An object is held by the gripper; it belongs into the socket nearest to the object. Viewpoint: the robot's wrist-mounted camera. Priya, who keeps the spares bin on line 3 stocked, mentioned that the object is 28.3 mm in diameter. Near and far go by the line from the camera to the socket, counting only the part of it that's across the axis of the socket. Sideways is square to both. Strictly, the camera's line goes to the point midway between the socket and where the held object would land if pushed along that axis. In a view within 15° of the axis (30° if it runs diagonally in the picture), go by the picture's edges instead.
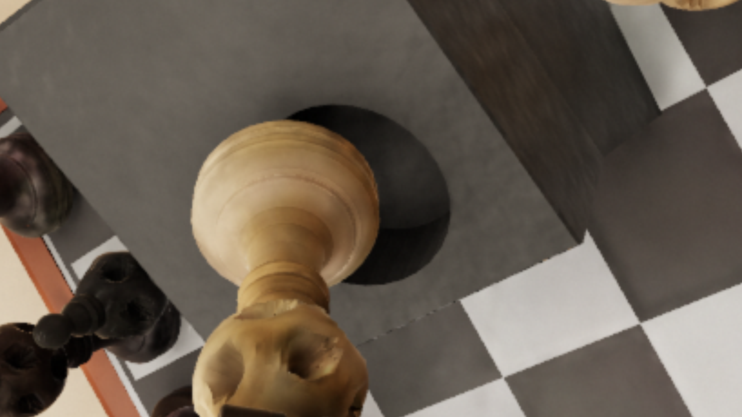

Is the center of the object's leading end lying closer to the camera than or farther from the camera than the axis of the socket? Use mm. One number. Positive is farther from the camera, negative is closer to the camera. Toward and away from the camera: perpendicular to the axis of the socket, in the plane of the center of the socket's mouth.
0.0
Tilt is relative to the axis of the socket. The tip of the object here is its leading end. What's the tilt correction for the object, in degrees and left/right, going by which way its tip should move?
17° right
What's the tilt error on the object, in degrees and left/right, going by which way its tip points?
17° left
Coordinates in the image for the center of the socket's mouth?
[349, 198]
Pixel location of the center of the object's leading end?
[287, 197]
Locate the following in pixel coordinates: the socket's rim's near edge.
[400, 124]
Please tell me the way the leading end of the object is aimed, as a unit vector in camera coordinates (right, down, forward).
[-0.09, -0.50, 0.86]
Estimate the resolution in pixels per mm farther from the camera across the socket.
5.0
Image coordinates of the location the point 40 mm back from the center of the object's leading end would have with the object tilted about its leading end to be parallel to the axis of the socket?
[175, 352]
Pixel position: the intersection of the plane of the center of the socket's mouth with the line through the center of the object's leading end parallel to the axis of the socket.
[306, 169]
